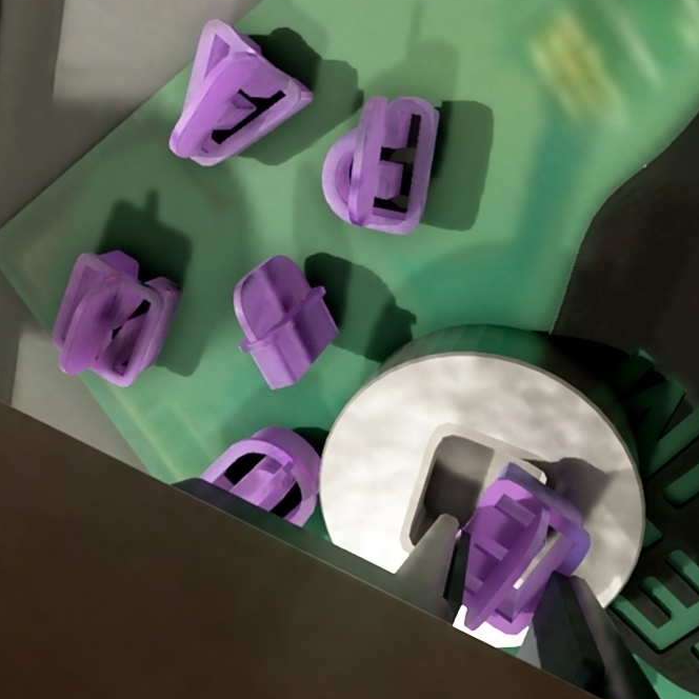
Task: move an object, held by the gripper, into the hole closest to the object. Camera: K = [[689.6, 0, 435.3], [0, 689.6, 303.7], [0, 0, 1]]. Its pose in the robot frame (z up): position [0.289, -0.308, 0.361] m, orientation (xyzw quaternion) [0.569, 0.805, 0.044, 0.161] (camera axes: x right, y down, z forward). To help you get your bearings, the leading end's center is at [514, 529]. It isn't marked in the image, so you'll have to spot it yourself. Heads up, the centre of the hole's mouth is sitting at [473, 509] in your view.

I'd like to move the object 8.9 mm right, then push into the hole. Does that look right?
Not yet. That move goes the wrong way. Tilt the object's back end 4° away from the camera, pivoting on its leading end. Turn it 14° counterclockwise, as seen from its back end. Shift the object 8.9 mm left. Then push it straight in.
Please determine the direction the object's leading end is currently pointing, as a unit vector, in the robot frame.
[0.07, 0.03, -1.00]
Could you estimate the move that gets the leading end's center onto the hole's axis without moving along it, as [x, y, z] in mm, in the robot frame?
[1.5, -8.8, 0.0]
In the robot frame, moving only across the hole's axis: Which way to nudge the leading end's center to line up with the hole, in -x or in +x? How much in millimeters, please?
1.5 mm +x
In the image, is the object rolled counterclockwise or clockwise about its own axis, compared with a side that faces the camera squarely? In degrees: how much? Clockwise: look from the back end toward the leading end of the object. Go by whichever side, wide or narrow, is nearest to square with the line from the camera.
23° clockwise
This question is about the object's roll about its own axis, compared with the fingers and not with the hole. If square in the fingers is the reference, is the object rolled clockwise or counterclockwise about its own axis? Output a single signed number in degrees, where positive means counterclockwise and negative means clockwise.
-11
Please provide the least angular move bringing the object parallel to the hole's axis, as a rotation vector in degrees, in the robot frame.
[-2, 4, 0]
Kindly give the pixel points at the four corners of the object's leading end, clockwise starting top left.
[508, 459], [586, 512], [518, 596], [445, 544]
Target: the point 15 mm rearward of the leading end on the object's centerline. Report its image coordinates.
[505, 569]
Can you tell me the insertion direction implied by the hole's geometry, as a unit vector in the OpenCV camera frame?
[0.21, -0.25, 0.94]
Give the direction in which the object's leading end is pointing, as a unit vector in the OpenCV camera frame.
[0.21, -0.18, 0.96]
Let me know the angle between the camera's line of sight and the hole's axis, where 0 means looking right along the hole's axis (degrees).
33
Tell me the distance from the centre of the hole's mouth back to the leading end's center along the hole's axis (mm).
3.5
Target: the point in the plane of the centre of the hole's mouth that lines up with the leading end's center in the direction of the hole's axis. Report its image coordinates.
[515, 519]
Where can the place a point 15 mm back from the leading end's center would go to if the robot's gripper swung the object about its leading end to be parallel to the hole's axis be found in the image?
[505, 575]
